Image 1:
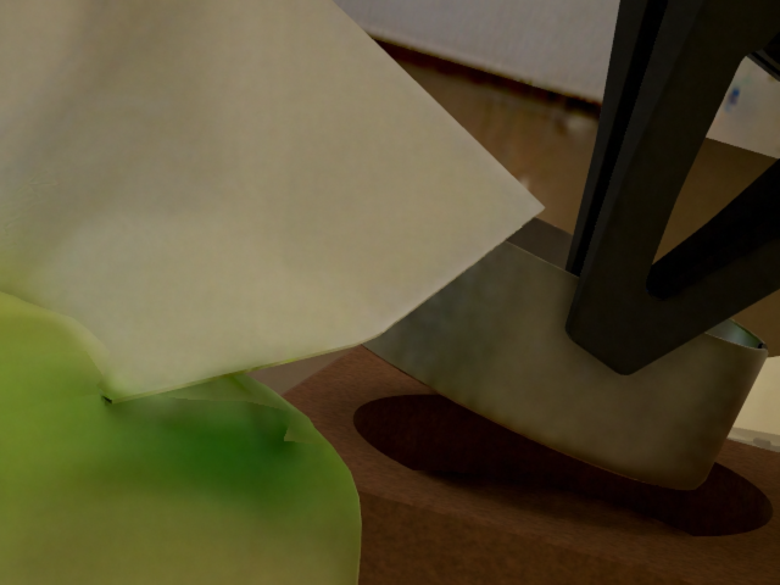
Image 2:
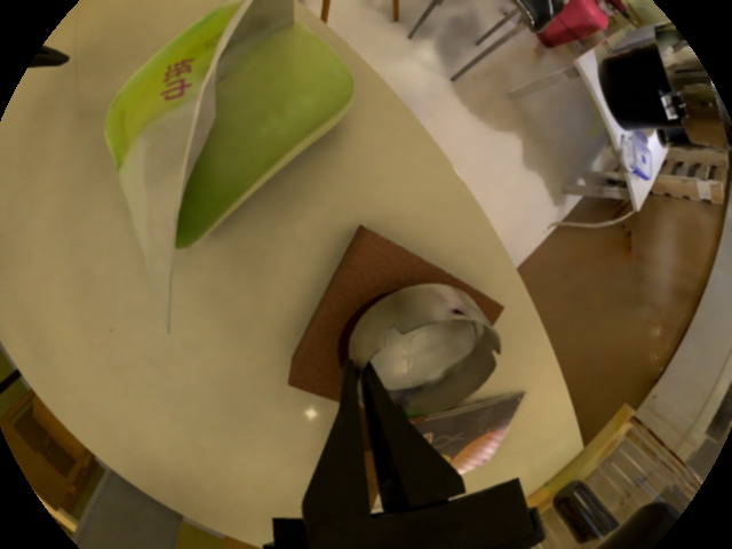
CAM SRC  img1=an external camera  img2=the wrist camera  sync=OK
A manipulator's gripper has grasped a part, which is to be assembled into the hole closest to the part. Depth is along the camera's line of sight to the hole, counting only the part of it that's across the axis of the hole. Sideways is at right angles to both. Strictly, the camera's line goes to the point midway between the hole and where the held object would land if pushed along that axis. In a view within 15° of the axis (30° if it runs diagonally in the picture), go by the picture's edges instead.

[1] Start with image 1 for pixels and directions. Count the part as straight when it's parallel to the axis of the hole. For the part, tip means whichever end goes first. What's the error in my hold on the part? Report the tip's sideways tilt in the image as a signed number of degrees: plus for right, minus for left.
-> -13.0°

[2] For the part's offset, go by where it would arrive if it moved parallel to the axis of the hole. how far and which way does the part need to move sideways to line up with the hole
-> 13 mm right

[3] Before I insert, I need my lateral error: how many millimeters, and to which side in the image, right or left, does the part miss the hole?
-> 13 mm, left

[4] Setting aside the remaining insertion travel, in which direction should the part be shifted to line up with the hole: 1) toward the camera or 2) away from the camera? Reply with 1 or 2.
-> 1

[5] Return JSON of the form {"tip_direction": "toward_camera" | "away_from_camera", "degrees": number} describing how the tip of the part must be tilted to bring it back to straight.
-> {"tip_direction": "away_from_camera", "degrees": 5.0}
